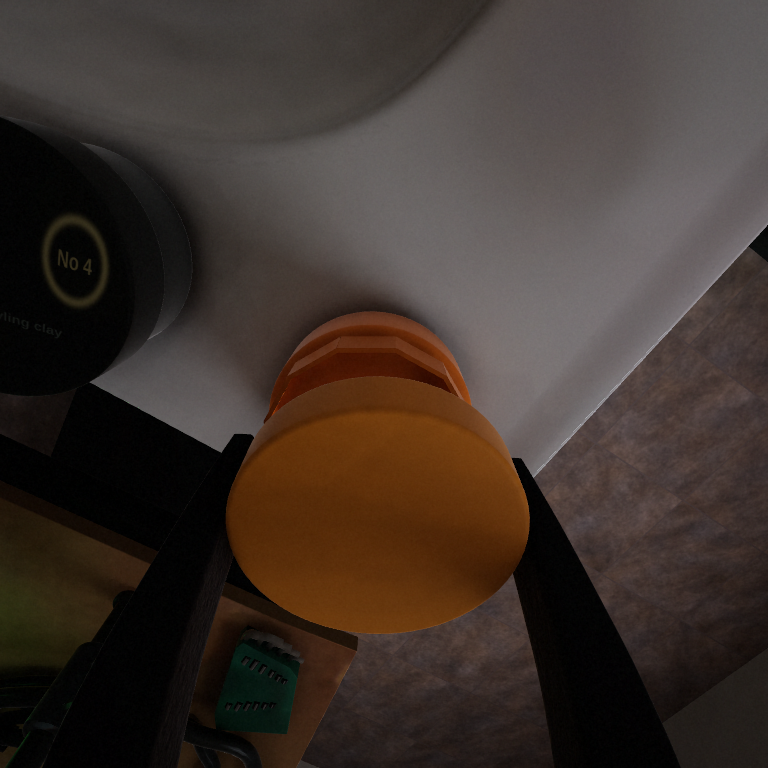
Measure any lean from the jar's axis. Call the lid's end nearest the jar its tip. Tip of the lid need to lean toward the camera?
No
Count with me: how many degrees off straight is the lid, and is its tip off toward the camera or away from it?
5 degrees, toward the camera.
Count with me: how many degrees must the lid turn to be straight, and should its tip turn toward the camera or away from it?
5 degrees, away from the camera.
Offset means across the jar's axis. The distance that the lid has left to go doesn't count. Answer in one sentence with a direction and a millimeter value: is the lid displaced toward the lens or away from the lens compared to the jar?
It is displaced 3 mm away from the lens.
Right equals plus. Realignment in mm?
-4 mm
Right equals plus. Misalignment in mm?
4 mm
